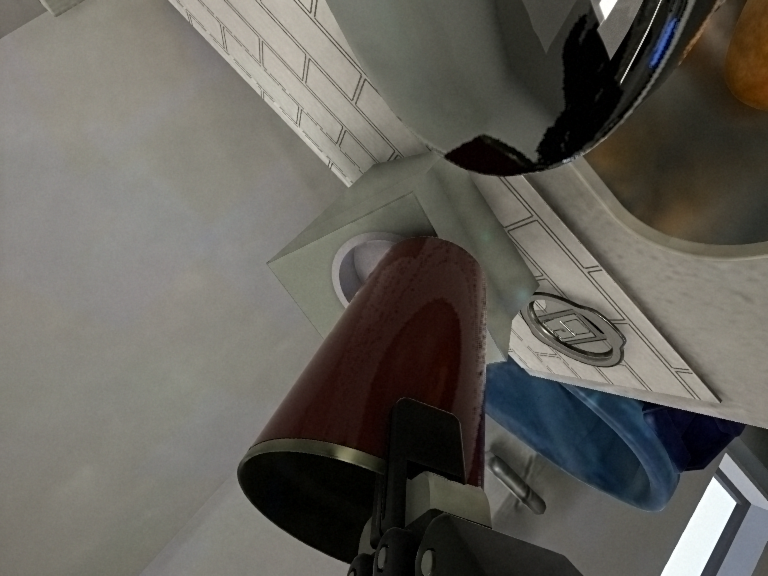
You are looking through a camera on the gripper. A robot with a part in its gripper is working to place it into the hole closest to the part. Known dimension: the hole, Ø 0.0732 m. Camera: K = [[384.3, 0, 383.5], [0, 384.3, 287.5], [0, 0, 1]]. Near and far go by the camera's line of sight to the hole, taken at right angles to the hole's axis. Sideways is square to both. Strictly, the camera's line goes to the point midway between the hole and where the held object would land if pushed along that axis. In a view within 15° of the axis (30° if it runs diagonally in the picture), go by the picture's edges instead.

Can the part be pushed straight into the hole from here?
No. Swing the part's back end 4° left, pivoting on its leading end. Move the part 23 mm left and 25 mm to the far side. Then guide it straight in.
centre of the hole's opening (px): (388, 288)
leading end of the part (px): (430, 283)
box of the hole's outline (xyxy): [339, 240, 440, 330]
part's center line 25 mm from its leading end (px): (421, 309)
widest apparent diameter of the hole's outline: 108 px
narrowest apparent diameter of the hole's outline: 83 px
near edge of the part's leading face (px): (454, 241)
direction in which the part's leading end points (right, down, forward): [0.28, -0.59, 0.76]
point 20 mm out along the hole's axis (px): (377, 305)
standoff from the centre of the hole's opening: 8 mm
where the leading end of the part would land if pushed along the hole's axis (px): (433, 277)
